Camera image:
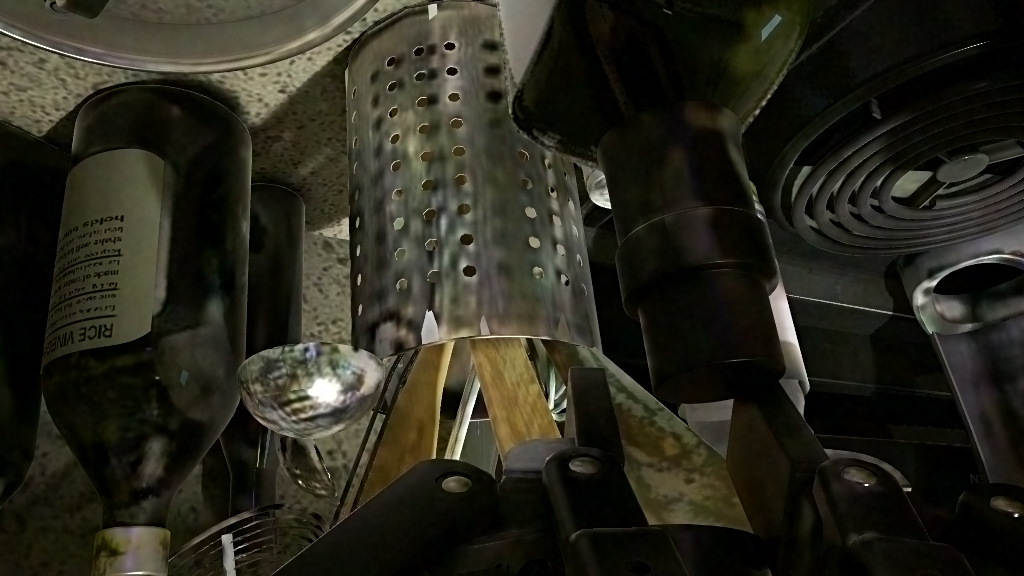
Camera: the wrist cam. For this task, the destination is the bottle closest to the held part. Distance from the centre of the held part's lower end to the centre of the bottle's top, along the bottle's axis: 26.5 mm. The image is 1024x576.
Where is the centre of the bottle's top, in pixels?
(719, 384)

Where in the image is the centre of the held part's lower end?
(679, 541)

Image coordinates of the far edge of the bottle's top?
(720, 402)

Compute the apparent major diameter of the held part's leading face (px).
172

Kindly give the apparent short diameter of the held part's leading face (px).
34

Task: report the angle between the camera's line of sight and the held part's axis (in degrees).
79

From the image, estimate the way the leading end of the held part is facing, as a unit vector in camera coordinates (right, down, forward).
[0.04, -0.89, 0.46]

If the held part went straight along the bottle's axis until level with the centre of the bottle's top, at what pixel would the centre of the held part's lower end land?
(653, 398)

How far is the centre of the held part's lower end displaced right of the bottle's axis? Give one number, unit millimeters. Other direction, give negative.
-12

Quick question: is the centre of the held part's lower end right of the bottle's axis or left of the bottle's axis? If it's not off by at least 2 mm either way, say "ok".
left

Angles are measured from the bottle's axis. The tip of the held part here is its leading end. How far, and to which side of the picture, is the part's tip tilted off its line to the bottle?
7° to the right

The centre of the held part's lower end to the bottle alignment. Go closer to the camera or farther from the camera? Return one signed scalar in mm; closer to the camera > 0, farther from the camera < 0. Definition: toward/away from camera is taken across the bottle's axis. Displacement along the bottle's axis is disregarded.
+2

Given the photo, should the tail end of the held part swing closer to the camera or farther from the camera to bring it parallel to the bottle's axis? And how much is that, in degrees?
4 deg farther
